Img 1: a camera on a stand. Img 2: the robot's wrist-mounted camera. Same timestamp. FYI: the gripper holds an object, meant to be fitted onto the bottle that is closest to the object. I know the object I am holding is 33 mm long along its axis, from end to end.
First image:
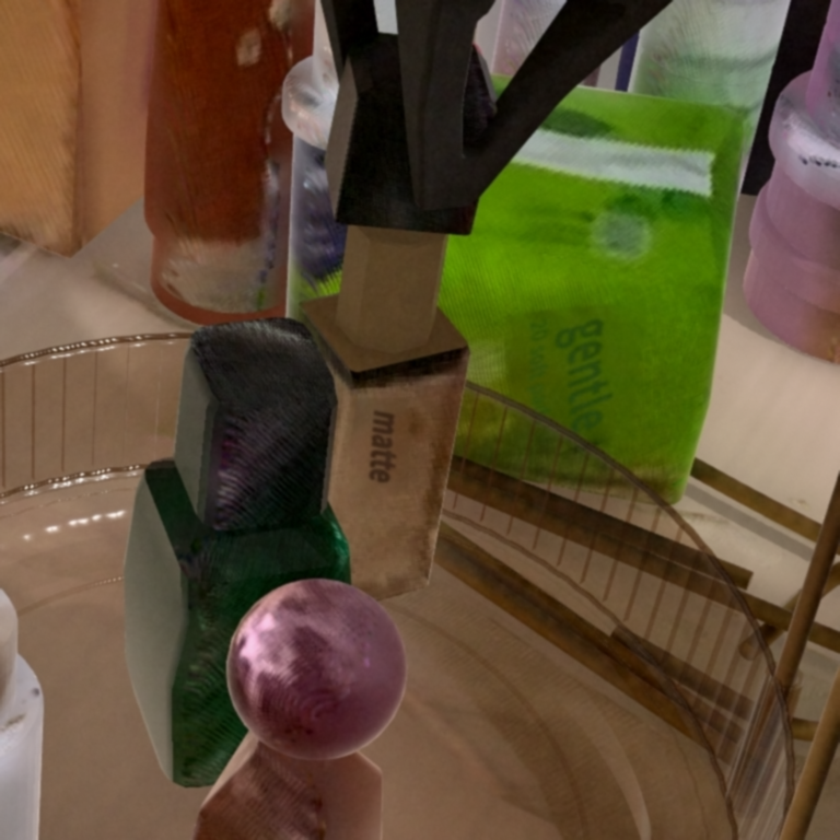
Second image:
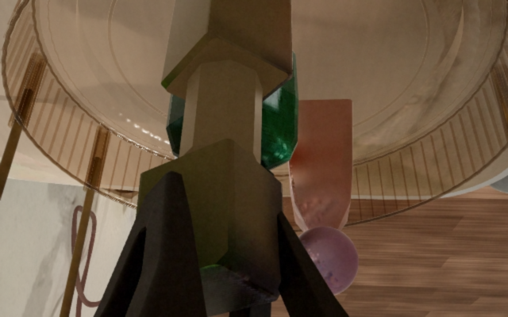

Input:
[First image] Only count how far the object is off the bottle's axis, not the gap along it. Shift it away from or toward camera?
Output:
Toward
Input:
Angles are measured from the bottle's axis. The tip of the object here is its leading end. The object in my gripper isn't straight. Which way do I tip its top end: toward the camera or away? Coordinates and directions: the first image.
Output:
Toward the camera.
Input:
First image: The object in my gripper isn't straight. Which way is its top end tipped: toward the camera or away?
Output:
Away from the camera.
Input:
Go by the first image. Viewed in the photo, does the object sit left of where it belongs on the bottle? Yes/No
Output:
Yes
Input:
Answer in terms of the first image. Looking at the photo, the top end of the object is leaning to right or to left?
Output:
right
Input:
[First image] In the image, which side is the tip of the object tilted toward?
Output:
Left
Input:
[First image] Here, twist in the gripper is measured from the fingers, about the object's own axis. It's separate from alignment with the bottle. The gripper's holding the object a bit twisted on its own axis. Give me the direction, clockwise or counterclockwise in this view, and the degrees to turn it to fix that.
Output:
Counterclockwise, 23°
